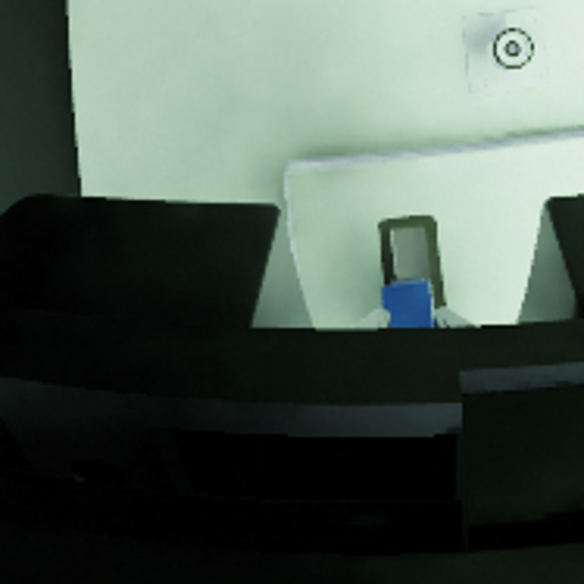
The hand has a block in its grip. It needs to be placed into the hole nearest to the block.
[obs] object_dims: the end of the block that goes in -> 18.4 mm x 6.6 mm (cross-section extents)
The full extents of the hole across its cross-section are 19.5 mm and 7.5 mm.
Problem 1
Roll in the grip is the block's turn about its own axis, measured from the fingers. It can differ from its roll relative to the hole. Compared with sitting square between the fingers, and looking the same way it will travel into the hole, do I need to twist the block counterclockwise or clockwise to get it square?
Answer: clockwise

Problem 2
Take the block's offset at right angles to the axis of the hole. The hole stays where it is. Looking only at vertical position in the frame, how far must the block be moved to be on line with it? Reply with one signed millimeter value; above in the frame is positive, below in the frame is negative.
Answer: +10.3 mm
